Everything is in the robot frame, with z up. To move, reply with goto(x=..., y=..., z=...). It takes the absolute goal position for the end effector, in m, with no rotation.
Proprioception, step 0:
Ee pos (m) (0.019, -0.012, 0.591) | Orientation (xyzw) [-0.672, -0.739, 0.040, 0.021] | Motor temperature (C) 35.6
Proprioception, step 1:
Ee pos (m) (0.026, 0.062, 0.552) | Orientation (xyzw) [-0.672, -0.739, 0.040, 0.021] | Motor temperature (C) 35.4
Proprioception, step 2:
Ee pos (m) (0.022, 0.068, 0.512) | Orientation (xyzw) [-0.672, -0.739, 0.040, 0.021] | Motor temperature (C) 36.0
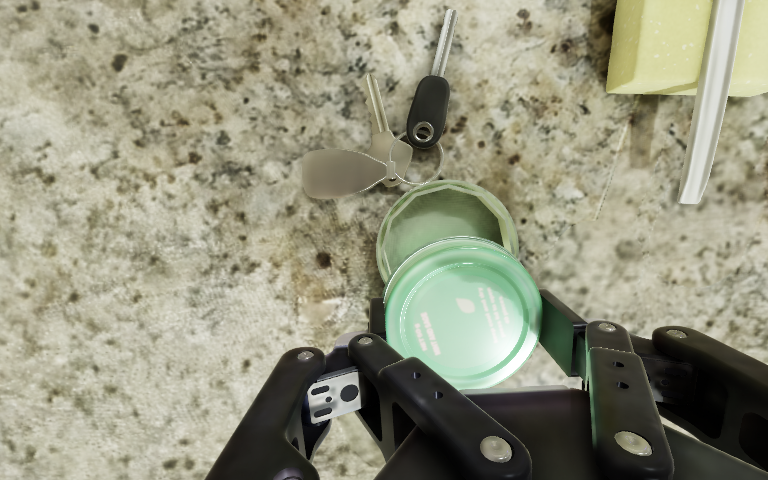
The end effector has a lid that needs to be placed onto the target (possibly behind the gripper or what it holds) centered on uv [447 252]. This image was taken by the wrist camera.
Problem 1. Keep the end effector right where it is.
goto(x=0.022, y=0.068, z=0.512)
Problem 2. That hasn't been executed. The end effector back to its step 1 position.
goto(x=0.026, y=0.062, z=0.552)
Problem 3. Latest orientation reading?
[-0.672, -0.739, 0.040, 0.021]
